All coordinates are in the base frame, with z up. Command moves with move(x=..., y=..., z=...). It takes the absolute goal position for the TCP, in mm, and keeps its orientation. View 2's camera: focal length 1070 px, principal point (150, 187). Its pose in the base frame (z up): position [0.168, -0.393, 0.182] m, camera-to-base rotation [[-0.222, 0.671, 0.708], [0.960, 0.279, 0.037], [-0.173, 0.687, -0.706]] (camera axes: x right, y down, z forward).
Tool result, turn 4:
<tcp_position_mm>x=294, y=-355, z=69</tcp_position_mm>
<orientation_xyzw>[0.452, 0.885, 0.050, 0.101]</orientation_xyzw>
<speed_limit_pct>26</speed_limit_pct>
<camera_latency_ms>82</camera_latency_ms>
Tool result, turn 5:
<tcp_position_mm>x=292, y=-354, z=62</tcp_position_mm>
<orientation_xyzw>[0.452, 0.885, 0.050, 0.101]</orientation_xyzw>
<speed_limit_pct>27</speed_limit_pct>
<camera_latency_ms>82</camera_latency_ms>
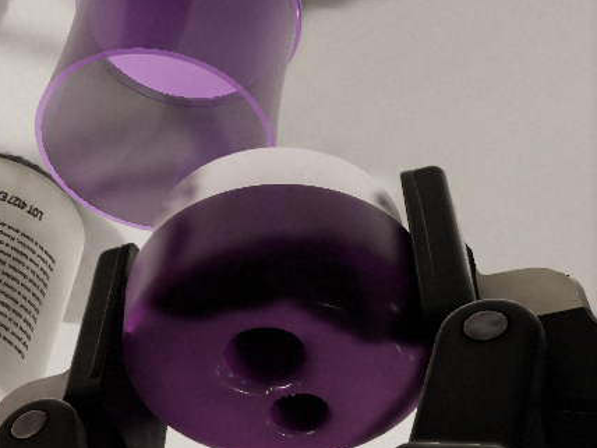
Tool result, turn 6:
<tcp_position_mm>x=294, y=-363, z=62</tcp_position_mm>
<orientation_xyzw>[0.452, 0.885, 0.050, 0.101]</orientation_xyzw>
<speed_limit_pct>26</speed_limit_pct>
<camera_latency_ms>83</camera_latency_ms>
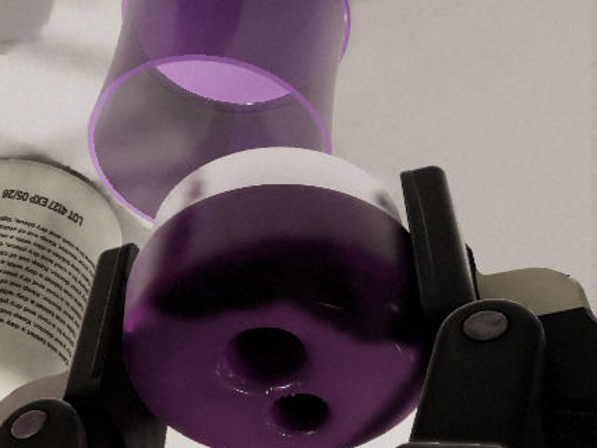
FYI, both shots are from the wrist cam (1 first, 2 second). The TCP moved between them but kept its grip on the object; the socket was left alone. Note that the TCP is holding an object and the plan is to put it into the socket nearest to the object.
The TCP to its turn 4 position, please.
move(x=294, y=-355, z=69)
